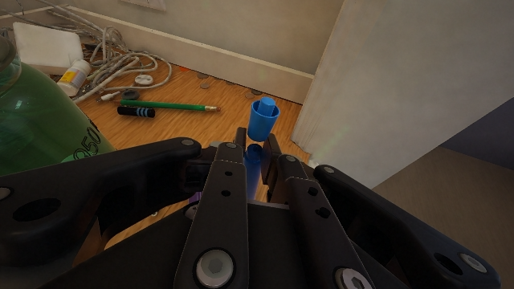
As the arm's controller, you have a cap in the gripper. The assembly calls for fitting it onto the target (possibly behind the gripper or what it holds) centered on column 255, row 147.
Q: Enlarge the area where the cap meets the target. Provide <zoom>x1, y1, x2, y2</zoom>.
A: <zoom>200, 80, 300, 180</zoom>
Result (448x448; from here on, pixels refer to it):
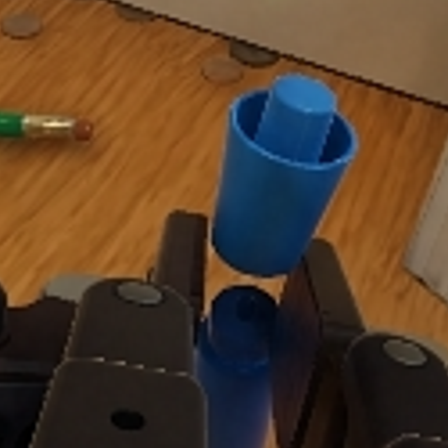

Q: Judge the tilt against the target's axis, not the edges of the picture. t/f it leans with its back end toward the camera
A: false

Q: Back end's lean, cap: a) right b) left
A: a

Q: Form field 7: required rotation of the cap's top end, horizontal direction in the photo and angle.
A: Left, 6.9°

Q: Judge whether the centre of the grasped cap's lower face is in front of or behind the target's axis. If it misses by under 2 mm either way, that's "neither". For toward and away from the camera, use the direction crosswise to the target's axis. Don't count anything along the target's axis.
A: neither

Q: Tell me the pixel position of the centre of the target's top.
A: [247, 300]

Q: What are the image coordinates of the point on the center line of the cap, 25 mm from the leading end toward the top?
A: [300, 107]

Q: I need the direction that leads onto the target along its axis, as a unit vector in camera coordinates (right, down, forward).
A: [-0.10, 0.62, 0.78]

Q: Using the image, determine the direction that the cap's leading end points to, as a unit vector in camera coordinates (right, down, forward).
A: [-0.23, 0.68, 0.69]

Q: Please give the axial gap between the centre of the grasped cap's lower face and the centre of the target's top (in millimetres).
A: 14.3 mm

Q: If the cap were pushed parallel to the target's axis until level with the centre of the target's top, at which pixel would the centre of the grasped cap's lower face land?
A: [246, 302]

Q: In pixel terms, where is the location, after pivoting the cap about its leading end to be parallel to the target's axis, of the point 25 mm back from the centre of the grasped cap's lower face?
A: [276, 115]

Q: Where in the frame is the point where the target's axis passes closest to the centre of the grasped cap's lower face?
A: [256, 243]

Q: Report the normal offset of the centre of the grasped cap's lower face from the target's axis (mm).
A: 0.4 mm
